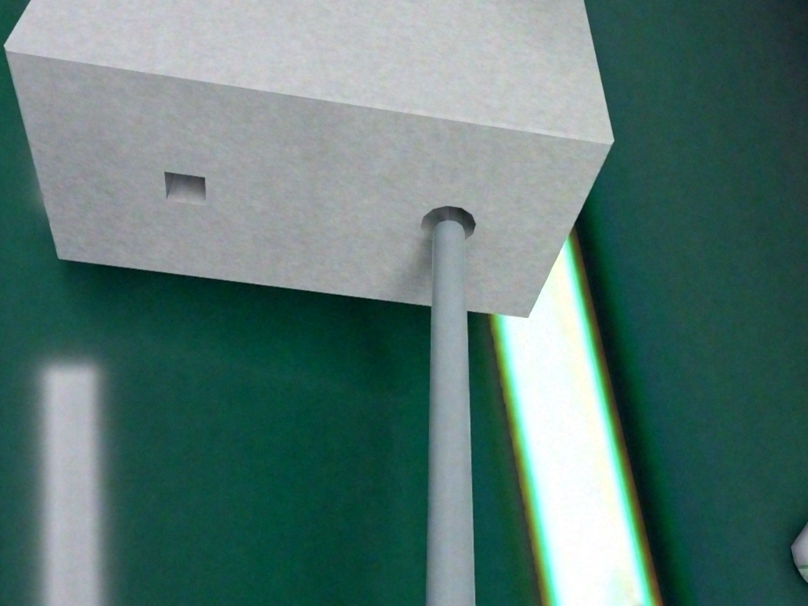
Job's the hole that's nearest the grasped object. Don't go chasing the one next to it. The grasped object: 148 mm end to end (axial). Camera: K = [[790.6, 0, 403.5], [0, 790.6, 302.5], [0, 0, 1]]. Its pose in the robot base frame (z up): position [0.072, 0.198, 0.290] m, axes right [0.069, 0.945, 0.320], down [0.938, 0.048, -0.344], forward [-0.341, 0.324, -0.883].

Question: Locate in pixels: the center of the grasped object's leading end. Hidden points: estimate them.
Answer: (448, 232)
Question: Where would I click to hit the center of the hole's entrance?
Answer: (448, 225)
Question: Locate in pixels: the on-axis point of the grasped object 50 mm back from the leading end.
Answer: (449, 410)
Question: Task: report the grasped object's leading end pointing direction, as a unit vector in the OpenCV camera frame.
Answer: [0.04, -0.69, 0.73]
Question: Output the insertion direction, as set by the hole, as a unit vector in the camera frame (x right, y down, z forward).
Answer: [0.03, -0.78, 0.63]
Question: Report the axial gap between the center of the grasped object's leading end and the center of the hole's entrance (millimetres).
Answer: 2.1 mm
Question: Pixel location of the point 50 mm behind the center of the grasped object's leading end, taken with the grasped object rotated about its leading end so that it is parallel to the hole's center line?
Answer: (451, 432)
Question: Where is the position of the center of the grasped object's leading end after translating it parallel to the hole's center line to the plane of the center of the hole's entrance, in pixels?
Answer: (448, 225)
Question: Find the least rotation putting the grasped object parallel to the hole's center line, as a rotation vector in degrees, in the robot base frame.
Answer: [0, 7, 3]
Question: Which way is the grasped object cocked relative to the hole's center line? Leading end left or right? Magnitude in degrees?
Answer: 0°
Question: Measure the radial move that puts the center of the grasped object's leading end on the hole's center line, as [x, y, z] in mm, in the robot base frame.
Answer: [0.0, -0.1, 0.0]
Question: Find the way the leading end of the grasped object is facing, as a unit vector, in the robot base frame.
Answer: [-0.89, 0.24, -0.39]
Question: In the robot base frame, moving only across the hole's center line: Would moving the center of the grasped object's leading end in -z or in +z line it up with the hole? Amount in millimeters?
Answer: 0.0 mm
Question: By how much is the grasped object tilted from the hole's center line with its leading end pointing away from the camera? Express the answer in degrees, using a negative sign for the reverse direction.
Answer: 8
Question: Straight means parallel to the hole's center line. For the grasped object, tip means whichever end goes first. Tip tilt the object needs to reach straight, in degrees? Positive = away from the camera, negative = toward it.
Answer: -8°
